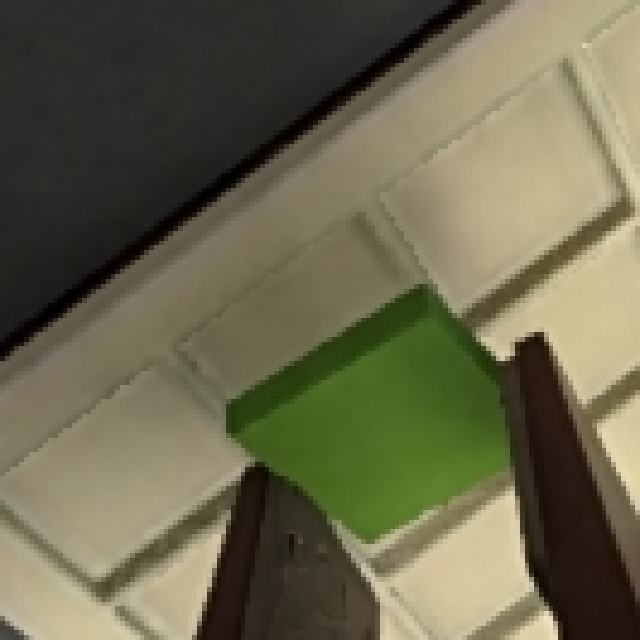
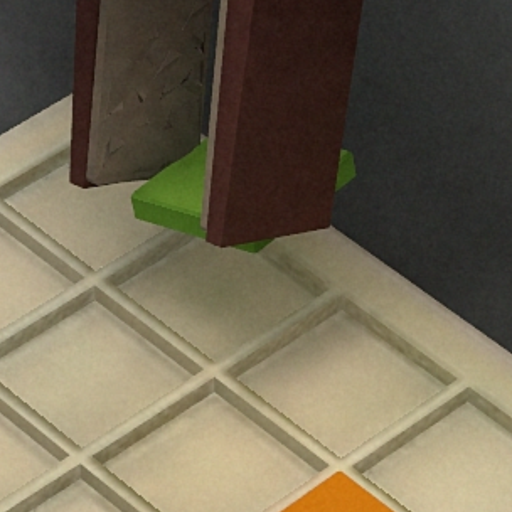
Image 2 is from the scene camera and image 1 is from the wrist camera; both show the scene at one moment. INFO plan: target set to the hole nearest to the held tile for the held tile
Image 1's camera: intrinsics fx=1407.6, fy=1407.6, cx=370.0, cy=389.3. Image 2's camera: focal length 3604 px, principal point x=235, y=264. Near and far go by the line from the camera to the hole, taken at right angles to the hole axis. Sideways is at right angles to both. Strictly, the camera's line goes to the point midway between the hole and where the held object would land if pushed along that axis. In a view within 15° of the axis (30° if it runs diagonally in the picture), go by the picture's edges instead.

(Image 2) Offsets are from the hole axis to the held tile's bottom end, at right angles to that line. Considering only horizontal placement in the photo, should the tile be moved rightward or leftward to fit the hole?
It should be moved leftward.

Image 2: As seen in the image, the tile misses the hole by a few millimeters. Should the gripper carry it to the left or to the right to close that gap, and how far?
To the left, 4 mm

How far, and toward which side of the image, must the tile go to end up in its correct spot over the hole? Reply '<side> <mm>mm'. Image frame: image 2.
left 4mm

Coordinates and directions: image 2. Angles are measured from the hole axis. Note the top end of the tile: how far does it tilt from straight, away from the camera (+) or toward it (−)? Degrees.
12°

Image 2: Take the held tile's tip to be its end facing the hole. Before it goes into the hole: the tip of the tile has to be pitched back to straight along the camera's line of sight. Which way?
Away from the lens

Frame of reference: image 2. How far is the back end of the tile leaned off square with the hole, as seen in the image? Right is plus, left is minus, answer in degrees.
-10°

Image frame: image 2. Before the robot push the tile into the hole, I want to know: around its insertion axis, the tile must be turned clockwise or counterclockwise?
Clockwise

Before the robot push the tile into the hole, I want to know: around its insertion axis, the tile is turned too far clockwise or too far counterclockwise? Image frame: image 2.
Too far counterclockwise

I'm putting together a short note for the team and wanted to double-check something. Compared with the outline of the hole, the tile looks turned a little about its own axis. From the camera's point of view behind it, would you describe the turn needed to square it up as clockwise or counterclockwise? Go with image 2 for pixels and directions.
Clockwise
